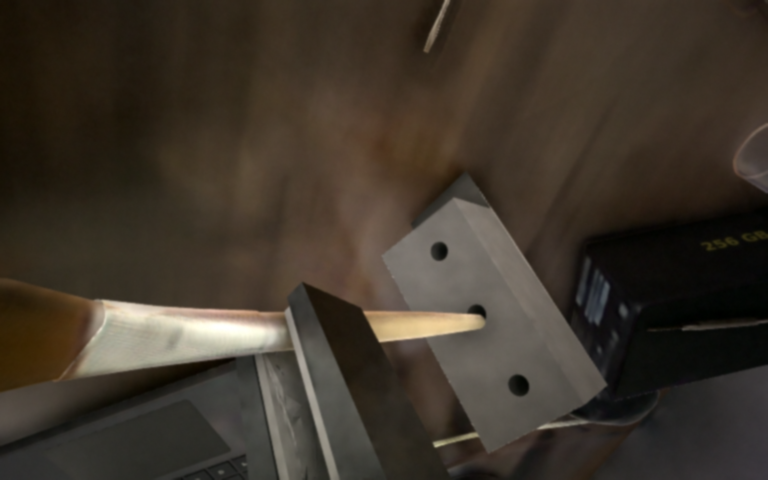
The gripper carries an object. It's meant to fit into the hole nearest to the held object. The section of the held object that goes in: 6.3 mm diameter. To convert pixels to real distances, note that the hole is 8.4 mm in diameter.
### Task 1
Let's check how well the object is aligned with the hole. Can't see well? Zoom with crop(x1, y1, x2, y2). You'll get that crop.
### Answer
crop(440, 280, 540, 380)
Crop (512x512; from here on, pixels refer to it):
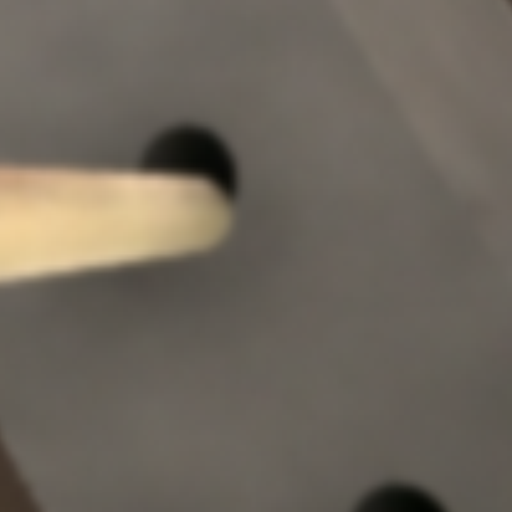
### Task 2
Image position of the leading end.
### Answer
(205, 213)
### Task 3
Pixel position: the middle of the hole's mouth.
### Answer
(187, 177)
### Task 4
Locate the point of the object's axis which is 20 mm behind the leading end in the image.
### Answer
(117, 217)
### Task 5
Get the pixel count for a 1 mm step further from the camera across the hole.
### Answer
11.5
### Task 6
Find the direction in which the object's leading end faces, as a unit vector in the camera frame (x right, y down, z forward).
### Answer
[0.47, 0.12, 0.87]
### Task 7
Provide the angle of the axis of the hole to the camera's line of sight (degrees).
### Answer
24
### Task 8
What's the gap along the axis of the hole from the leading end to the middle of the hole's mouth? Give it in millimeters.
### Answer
7 mm
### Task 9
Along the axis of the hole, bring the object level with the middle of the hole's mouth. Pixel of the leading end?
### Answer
(239, 207)
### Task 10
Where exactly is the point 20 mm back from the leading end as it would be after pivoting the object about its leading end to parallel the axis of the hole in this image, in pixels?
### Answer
(91, 231)
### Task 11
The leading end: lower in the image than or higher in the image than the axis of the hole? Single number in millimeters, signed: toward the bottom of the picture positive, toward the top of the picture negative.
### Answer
3
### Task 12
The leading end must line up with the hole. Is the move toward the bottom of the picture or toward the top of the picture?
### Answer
Up
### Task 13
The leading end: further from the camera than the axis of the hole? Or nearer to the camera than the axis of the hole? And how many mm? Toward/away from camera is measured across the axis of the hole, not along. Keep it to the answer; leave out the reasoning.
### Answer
4 mm nearer
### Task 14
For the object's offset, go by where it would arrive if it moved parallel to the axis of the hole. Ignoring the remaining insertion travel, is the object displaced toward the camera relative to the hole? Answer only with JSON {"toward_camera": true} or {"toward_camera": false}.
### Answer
{"toward_camera": true}
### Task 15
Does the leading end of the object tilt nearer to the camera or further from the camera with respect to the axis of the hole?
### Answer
Further
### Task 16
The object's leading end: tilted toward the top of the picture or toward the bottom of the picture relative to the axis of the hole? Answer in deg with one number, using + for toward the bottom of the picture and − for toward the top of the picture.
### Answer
2
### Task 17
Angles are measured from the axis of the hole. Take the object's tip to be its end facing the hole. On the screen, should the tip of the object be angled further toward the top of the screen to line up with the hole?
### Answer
Yes
